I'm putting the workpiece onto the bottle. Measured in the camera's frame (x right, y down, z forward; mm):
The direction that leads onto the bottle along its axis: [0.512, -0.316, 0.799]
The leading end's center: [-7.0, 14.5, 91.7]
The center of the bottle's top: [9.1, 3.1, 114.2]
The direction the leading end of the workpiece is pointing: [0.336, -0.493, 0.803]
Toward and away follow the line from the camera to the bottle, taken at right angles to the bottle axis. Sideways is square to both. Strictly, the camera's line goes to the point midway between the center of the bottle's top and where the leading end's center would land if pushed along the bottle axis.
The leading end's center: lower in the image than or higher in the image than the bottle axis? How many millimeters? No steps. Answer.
1.0 mm lower

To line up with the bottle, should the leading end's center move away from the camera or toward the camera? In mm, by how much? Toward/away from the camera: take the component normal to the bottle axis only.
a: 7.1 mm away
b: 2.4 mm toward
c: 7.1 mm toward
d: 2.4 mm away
b

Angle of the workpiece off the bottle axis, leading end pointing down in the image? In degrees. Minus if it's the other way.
-14

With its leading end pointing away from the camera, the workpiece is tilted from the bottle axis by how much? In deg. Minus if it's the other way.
1
